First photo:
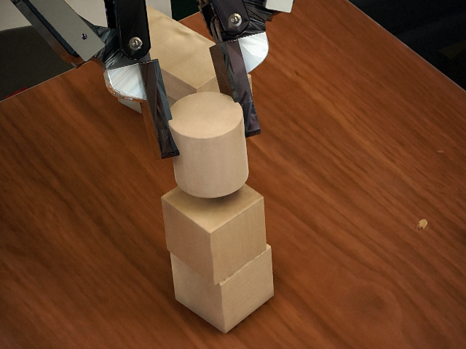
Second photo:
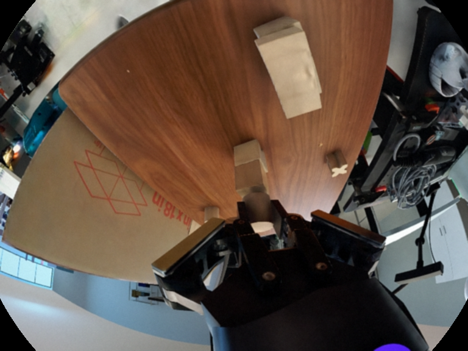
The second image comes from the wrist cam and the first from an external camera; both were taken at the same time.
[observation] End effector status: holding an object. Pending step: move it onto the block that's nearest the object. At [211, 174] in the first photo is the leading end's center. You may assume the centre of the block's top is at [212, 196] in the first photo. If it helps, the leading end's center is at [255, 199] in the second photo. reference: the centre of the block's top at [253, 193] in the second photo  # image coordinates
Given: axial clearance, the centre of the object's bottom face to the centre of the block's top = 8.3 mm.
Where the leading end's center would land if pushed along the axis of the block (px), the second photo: [255, 192]
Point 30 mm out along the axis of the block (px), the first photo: [207, 138]
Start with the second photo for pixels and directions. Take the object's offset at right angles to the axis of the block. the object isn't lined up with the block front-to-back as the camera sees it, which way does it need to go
back, away from the camera
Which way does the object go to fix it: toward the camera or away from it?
Away from the camera, 2.6 mm.
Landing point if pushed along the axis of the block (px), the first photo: [213, 190]
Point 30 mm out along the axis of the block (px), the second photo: [256, 220]
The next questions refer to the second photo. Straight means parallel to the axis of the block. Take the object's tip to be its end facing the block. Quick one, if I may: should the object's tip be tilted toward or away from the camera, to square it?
Toward
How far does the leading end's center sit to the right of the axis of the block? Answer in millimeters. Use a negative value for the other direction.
1.8
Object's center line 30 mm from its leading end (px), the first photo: [205, 113]
